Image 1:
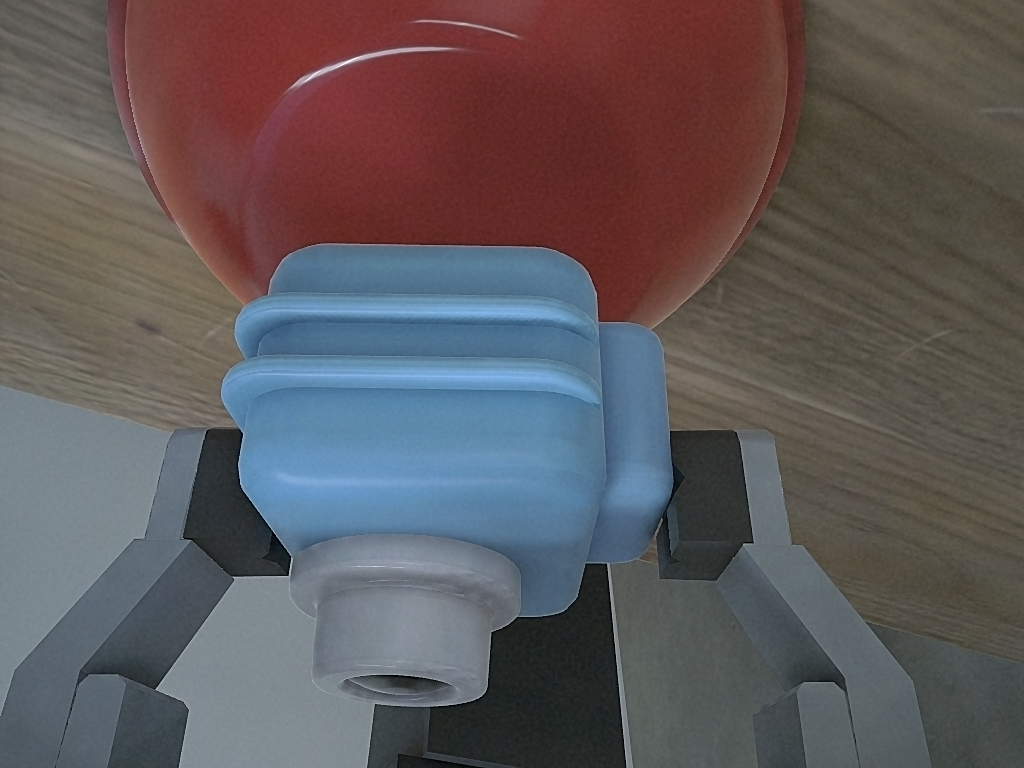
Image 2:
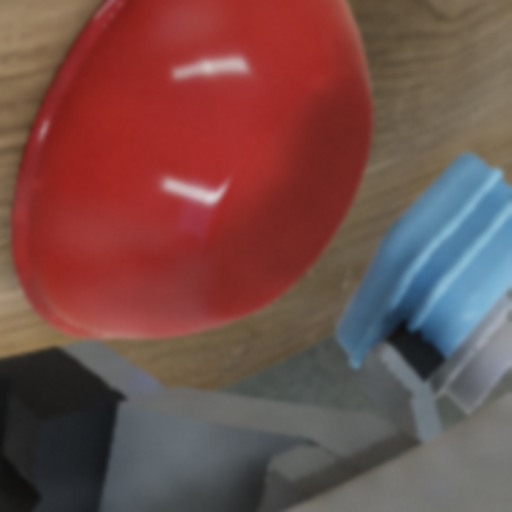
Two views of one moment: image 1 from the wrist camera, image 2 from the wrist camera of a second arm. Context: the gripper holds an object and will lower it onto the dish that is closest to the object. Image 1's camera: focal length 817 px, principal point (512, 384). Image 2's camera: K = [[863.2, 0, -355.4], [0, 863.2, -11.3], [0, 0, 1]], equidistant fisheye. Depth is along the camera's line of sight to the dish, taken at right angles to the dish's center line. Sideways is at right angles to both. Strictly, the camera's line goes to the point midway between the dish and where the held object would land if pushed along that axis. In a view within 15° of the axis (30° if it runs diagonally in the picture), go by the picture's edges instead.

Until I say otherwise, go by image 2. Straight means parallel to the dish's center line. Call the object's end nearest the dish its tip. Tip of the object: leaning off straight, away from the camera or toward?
Toward

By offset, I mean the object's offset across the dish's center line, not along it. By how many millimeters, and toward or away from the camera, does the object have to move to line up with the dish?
4.8 mm away from the camera.

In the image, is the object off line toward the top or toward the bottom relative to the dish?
Toward the top

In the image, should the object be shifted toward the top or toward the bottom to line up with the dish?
Toward the bottom

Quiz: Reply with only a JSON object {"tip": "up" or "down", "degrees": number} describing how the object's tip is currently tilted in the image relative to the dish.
{"tip": "up", "degrees": 9}

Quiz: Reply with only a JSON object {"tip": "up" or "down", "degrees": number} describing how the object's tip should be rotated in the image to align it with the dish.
{"tip": "down", "degrees": 9}

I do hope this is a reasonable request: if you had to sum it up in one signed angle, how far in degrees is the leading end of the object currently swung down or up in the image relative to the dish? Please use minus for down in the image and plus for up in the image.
+9°
